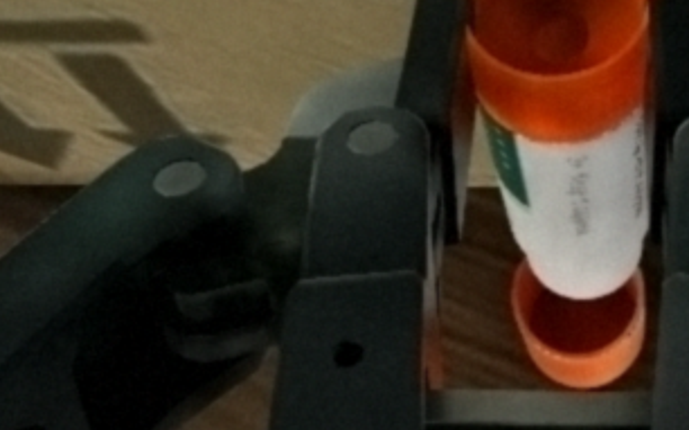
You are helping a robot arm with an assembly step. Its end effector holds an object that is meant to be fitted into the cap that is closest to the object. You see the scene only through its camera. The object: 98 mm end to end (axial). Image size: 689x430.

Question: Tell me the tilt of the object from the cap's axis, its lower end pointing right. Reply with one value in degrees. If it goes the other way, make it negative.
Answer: -1
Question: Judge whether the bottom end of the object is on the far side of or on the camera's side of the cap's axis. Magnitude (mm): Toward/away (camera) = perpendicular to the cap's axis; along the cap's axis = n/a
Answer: far side, 8 mm
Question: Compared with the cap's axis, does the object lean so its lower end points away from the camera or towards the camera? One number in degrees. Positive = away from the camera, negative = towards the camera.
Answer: 1
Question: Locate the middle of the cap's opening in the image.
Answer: (577, 291)
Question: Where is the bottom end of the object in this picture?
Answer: (583, 239)
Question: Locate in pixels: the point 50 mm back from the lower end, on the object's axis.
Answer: (572, 140)
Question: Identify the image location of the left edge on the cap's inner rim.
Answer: (517, 302)
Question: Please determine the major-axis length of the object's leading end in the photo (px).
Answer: 118 px
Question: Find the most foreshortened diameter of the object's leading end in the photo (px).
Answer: 115 px
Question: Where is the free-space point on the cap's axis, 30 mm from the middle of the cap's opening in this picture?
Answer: (568, 240)
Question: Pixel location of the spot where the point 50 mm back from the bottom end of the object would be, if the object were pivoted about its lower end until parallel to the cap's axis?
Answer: (567, 136)
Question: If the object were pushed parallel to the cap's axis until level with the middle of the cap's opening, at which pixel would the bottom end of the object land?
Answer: (584, 248)
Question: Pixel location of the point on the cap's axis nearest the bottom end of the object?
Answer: (576, 283)
